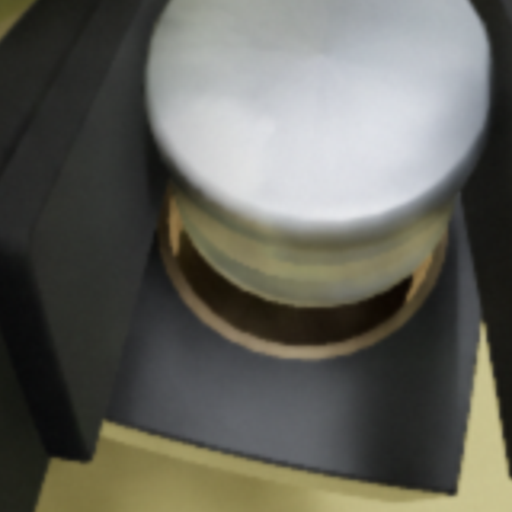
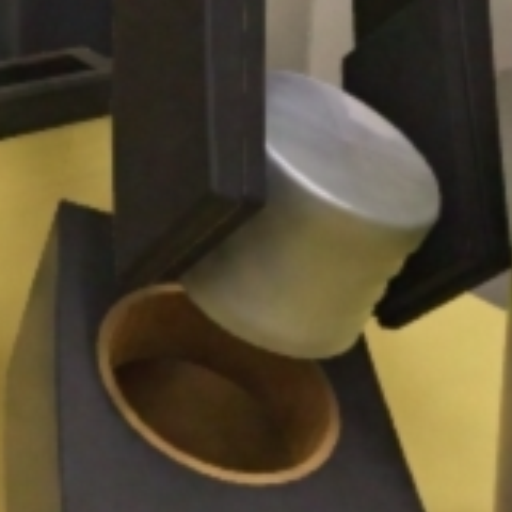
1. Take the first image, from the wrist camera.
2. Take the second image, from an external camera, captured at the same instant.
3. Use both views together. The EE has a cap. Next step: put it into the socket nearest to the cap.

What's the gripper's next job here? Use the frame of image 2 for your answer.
Tilt the cap's rear end 3 deg left and 2 deg to the near side, pivoting on its leading end. Then guide it straight in.
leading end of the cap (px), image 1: (315, 175)
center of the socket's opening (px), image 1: (304, 216)
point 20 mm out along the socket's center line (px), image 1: (318, 142)
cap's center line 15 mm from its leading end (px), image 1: (319, 102)
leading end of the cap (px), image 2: (260, 280)
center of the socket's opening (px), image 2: (221, 377)
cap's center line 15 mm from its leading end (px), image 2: (314, 188)
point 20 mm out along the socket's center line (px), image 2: (277, 264)
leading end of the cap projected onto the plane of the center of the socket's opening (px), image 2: (217, 368)
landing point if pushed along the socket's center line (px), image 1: (304, 229)
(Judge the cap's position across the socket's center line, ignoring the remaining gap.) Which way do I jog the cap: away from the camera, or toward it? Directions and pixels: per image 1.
away
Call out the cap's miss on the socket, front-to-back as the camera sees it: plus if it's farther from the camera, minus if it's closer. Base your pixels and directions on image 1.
-2 mm
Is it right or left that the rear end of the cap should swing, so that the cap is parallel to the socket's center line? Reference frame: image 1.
right
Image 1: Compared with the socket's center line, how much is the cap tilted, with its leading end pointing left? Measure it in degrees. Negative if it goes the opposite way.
-3
